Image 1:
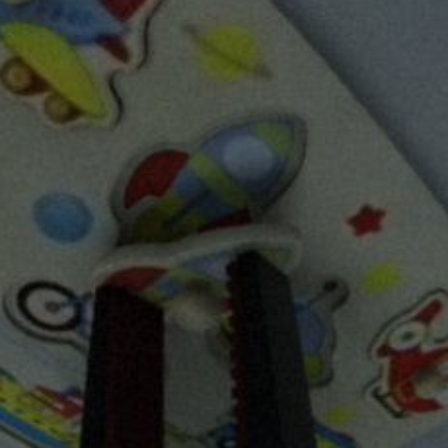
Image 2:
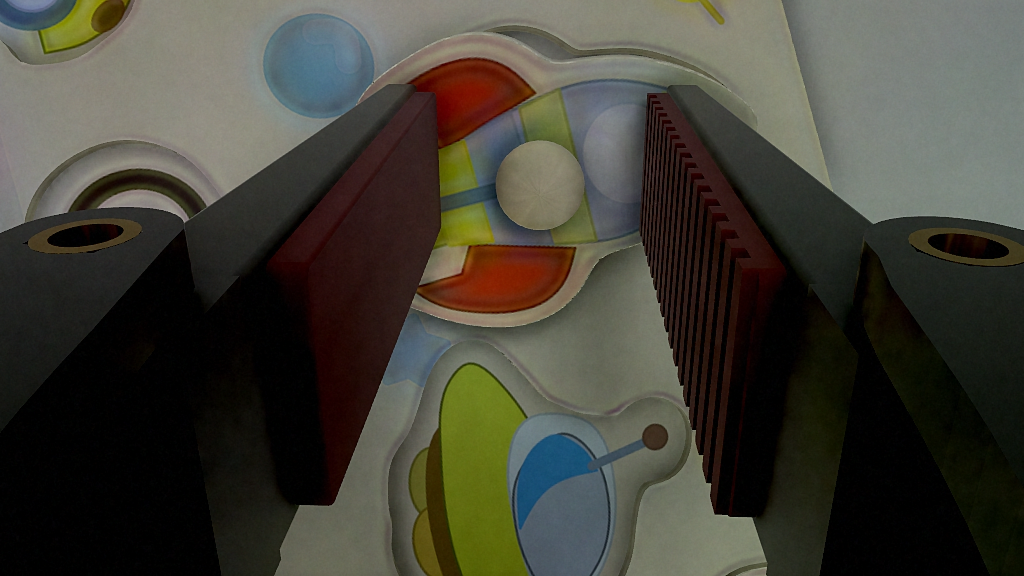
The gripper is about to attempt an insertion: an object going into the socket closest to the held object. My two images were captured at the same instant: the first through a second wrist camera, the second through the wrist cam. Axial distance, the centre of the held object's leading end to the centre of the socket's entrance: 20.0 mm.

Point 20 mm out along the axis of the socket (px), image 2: (578, 125)
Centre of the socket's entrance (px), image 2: (553, 148)
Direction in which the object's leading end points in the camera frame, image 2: [0.05, -0.35, 0.94]
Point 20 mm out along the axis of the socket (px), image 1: (204, 239)
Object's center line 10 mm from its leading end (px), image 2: (519, 191)
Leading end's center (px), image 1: (189, 274)
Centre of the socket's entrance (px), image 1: (204, 199)

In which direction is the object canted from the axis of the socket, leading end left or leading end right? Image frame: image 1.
Left
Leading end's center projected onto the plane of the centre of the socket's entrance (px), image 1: (191, 231)

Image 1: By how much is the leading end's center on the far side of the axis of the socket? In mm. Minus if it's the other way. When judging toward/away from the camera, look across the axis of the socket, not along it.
12.0
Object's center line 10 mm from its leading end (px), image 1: (188, 308)

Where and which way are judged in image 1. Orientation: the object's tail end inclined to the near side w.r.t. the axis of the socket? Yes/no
No
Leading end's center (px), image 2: (522, 176)
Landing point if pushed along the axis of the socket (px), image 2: (504, 193)
